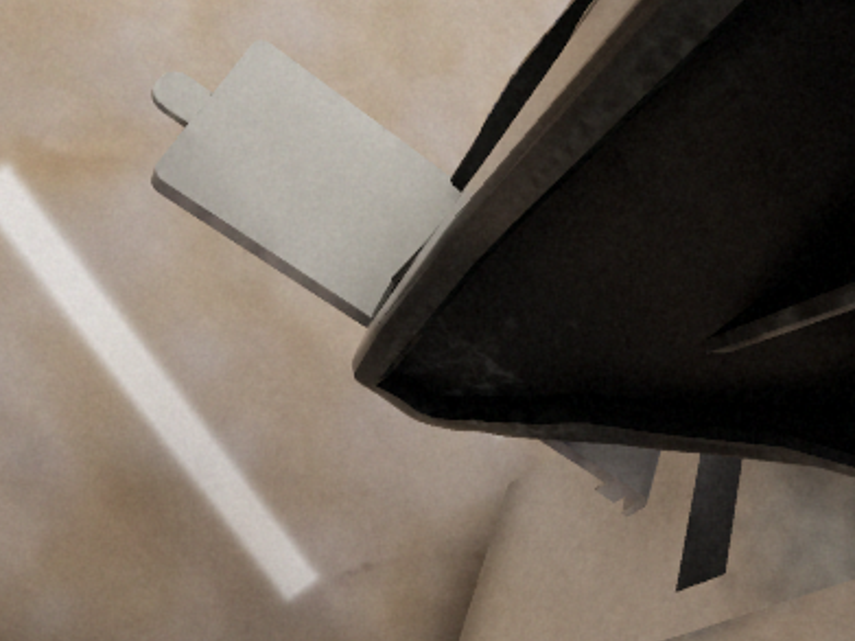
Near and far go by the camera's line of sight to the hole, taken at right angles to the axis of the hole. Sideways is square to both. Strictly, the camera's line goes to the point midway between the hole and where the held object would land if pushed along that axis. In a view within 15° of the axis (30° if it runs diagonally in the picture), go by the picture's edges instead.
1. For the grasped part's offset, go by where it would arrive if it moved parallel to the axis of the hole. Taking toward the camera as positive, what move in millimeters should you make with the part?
3 mm
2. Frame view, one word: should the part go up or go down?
down
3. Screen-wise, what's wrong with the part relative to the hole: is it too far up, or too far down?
It's too far up on the screen.
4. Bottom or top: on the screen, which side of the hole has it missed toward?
top
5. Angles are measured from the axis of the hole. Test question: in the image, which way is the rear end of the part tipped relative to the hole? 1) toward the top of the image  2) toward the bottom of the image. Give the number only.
2
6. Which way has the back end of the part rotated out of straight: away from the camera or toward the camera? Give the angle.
Away from the camera, 5°
